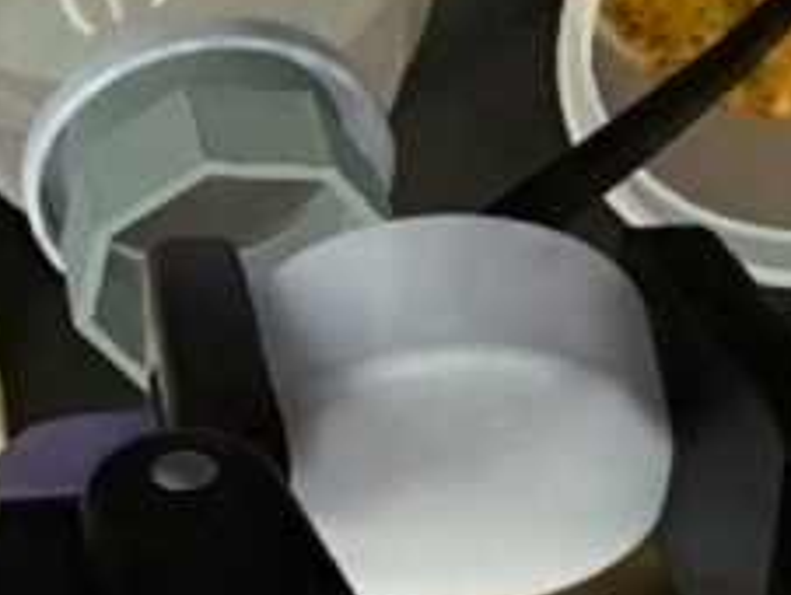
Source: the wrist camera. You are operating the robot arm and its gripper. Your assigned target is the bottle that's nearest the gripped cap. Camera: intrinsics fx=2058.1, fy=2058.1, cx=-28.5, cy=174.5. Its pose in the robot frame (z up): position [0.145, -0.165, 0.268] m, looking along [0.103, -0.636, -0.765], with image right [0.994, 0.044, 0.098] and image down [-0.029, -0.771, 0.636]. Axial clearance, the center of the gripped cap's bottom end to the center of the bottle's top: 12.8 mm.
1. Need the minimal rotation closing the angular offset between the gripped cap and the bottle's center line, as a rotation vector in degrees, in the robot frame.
[-7, 9, 0]
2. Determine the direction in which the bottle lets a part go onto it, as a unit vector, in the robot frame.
[0.00, 0.00, -1.00]
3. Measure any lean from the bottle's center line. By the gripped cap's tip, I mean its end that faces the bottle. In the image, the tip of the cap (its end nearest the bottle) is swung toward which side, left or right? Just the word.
right
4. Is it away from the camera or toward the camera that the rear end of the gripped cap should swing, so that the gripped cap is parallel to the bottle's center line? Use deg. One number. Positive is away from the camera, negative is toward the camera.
-3
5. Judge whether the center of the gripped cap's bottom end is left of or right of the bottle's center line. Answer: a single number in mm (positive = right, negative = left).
13.2
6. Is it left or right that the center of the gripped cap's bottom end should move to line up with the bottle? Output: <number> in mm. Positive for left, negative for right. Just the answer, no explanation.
13.2
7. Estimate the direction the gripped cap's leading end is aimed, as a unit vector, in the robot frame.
[0.15, 0.12, -0.98]
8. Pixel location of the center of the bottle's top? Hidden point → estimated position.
(238, 286)
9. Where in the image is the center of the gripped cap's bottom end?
(431, 355)
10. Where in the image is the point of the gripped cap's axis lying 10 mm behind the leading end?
(444, 457)
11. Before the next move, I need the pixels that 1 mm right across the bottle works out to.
11.7
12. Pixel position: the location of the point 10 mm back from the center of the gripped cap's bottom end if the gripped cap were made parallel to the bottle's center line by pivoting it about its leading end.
(466, 447)
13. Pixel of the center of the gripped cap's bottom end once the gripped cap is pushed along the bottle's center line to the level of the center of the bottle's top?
(391, 250)
